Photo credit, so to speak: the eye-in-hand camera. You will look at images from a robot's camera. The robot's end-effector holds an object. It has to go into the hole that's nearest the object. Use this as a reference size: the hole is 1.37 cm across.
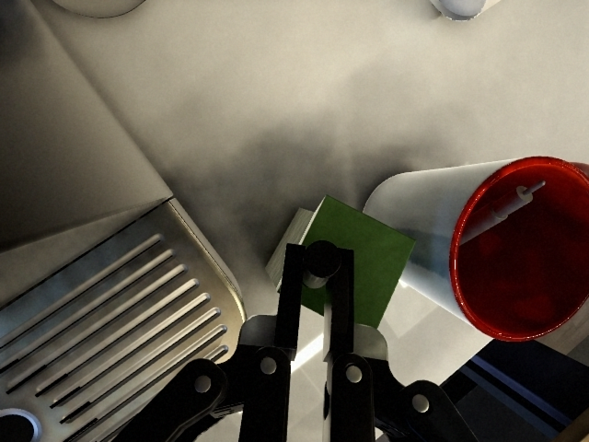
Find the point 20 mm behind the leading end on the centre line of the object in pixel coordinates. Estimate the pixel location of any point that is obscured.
(317, 267)

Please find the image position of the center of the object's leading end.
(314, 274)

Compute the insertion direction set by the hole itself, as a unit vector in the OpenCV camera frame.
[-0.06, 0.15, 0.99]

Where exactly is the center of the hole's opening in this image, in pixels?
(313, 273)

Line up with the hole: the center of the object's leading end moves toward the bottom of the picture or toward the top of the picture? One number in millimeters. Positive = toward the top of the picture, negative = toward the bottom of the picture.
0

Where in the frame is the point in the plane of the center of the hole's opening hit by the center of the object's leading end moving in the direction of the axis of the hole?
(314, 274)

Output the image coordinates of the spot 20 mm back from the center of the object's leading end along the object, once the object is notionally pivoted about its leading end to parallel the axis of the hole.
(320, 274)

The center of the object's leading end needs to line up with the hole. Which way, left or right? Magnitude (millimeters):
0 mm

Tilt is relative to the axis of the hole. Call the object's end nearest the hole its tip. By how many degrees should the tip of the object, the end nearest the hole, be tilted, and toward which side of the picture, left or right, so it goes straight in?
3° to the left

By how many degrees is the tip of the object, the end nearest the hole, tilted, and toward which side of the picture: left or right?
3° to the right

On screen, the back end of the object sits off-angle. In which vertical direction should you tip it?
Down

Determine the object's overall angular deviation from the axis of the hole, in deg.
7
